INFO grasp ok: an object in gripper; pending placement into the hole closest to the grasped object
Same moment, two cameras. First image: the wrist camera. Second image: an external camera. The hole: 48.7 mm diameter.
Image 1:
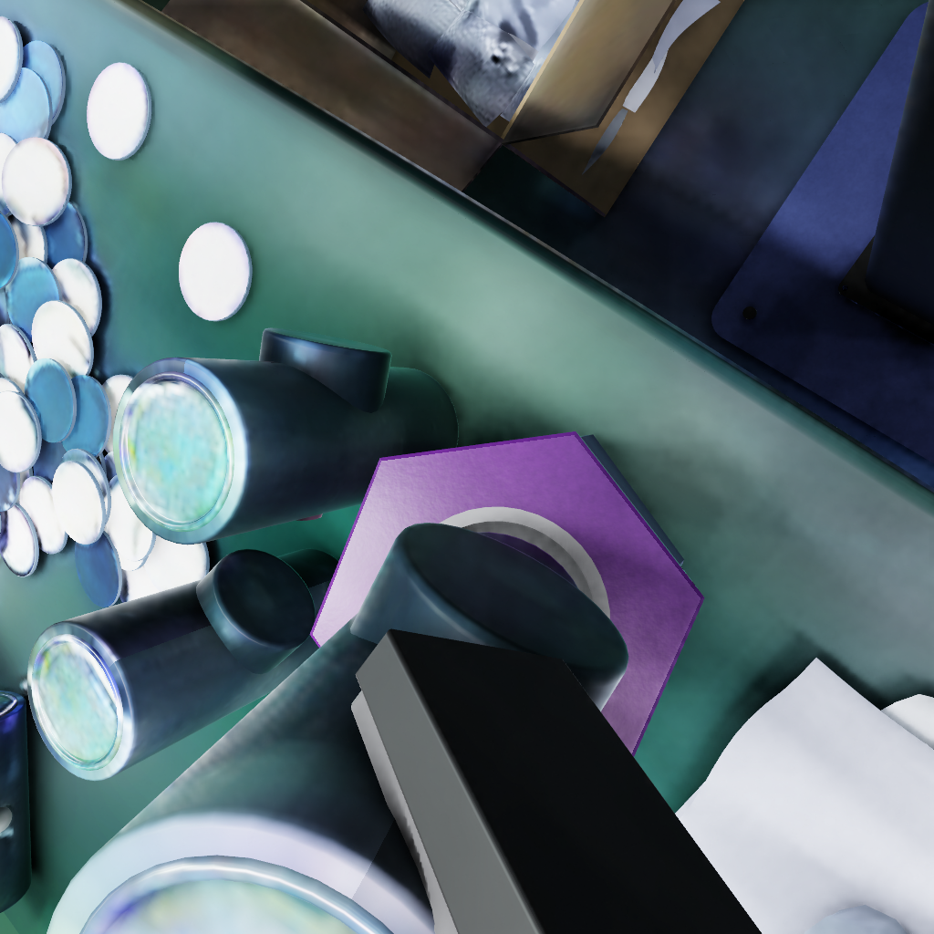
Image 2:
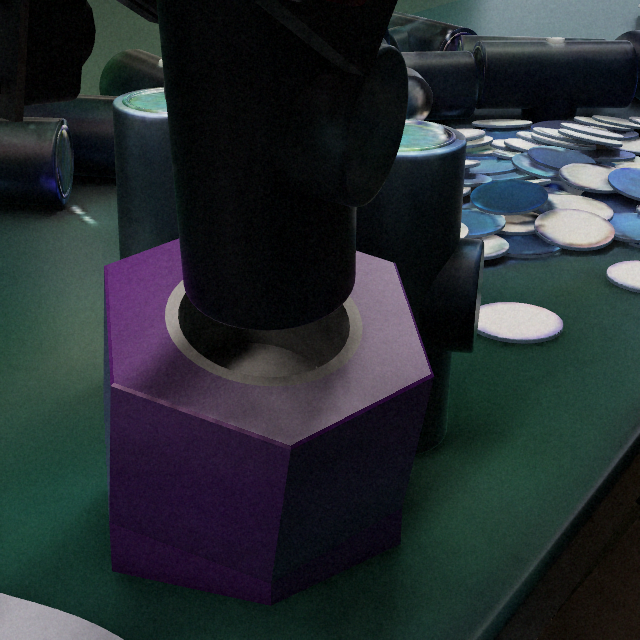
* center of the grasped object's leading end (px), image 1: [489, 629]
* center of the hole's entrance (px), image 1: [497, 617]
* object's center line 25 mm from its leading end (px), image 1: [466, 672]
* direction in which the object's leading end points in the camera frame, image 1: [0.22, -0.14, 0.97]
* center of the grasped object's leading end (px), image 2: [269, 281]
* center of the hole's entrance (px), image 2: [264, 318]
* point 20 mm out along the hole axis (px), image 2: [271, 262]
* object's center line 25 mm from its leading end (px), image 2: [266, 204]
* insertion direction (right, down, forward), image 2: [-0.12, 0.76, 0.64]
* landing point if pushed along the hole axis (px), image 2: [265, 318]
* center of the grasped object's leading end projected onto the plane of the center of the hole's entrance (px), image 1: [497, 616]
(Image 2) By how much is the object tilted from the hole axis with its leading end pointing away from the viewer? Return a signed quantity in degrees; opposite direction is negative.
-2
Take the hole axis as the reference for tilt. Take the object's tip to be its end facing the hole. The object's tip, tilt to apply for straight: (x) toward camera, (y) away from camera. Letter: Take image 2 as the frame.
y
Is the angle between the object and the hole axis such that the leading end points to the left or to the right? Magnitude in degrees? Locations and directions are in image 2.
7° right
